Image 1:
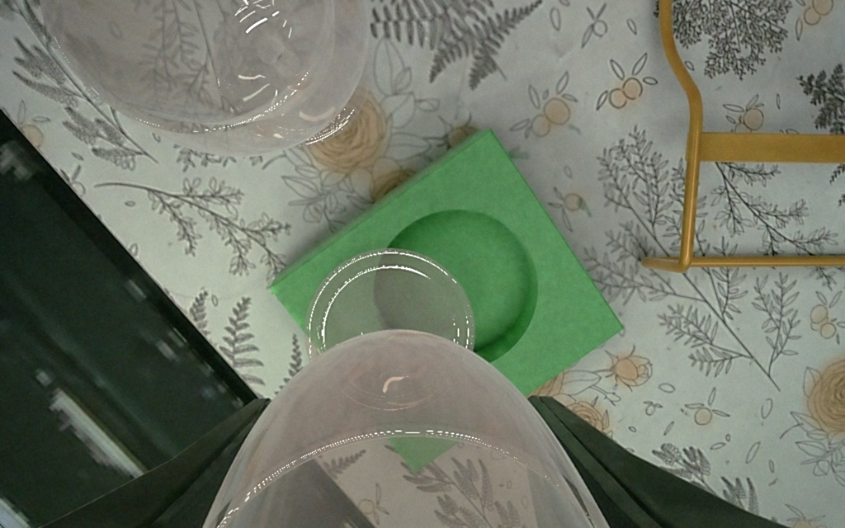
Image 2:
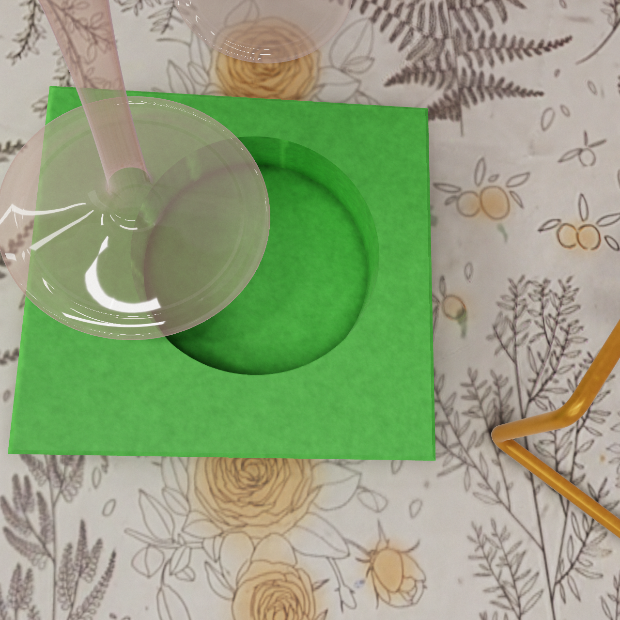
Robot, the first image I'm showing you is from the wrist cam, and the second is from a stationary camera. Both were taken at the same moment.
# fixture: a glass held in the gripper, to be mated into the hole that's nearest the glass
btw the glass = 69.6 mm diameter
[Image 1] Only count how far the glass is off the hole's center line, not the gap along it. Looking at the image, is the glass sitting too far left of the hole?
Yes
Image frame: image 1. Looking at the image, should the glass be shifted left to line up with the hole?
No
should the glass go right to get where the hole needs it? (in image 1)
yes
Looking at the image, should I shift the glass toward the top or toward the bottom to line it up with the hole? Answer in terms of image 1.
Shift it toward the top of the image.
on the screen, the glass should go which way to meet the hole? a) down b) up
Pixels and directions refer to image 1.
b
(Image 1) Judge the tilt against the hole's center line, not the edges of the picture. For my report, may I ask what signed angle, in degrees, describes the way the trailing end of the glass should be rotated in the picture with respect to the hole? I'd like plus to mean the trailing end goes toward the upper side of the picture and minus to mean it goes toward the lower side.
-7°
